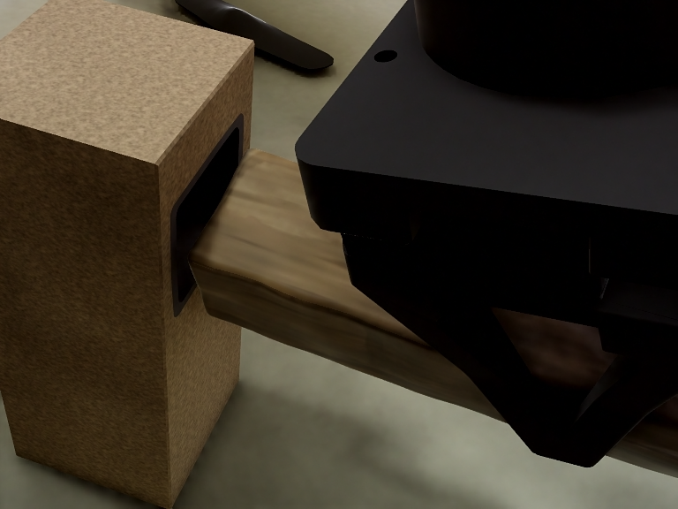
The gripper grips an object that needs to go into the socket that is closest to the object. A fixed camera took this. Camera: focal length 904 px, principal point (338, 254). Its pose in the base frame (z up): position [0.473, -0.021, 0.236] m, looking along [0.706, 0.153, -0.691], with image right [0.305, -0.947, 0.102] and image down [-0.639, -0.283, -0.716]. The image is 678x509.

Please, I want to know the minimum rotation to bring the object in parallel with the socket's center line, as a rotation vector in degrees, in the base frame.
[1, 0, 4]
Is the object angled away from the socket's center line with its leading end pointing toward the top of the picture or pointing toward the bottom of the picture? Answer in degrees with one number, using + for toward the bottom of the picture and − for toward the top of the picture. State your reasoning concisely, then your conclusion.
Leading end at (224, 231)
50 mm back along its center line: (409, 294)
If it were straight, that would be at (412, 287)
The difference has a component of 7.2 px toward the bottom of the picture
At about 4.08 px/mm, that's 7.2 / 4.08 = 1.8 mm
Its rear end leans asin(1.8 / 50) = 2° that way, so its leading end points toward the top of the picture
Final answer: -2
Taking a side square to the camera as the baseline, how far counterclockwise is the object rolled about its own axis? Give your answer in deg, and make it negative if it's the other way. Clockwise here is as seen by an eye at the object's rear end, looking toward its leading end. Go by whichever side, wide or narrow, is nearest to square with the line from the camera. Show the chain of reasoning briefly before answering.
Across its leading end, its midline runs from (193, 288) to (254, 177)
Square to the camera, that would run from (202, 297) to (247, 164)
So it's rolled about 27° clockwise
Final answer: -27
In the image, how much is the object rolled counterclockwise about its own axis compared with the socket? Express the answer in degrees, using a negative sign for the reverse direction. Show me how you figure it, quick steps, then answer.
Across its leading end, its midline runs from (193, 288) to (254, 177)
Matched to the socket, that would run from (191, 275) to (255, 191)
So it's rolled about 18° counterclockwise
Final answer: 18
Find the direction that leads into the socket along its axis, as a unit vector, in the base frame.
[0.00, 1.00, 0.00]
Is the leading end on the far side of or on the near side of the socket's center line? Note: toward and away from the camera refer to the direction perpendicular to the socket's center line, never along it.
near side
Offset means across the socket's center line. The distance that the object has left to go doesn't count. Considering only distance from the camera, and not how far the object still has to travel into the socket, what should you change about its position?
Move it farther from the camera
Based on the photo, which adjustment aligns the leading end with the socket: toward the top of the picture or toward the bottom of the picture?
up
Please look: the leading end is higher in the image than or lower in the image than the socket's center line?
lower
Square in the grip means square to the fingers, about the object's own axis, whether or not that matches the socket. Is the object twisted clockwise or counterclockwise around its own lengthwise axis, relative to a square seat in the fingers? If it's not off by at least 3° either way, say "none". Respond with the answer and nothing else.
counterclockwise
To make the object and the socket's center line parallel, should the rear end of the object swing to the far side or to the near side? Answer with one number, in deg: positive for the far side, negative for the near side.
4
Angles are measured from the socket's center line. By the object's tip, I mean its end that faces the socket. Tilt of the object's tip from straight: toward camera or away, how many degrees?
Away, 4°
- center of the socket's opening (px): (209, 214)
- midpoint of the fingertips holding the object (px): (585, 391)
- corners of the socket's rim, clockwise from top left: (239, 121), (236, 217), (177, 308), (175, 210)
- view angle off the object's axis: 70°
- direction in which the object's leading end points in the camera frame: [-0.93, -0.31, 0.21]
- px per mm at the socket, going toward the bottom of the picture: 3.8
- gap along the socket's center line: 6.3 mm
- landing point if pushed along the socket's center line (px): (202, 224)
